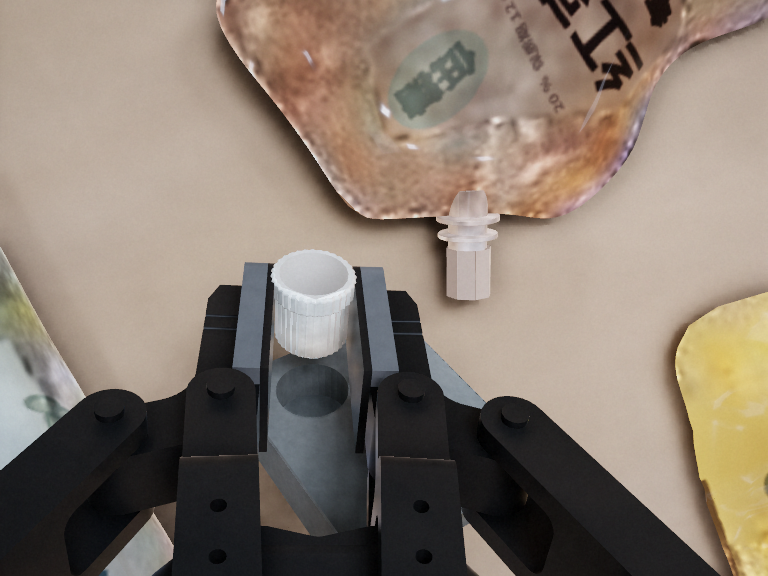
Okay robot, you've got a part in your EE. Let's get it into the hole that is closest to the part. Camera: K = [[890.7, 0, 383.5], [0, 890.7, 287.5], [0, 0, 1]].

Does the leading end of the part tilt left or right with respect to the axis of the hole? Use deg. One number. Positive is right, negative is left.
-4
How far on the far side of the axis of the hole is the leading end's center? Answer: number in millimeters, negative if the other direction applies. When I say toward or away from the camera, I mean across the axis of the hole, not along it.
-2
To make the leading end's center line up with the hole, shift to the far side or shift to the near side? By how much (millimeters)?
2 mm to the far side
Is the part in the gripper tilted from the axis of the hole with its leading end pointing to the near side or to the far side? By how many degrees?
1 degree to the near side
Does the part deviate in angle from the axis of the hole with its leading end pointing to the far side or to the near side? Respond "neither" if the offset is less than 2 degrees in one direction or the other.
neither
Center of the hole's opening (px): (312, 389)
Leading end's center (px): (310, 336)
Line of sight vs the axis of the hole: 44 degrees
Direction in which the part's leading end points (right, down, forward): [-0.10, 0.78, 0.62]
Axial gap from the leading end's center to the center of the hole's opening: 19 mm
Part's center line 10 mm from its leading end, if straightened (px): (309, 302)
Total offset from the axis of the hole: 2 mm
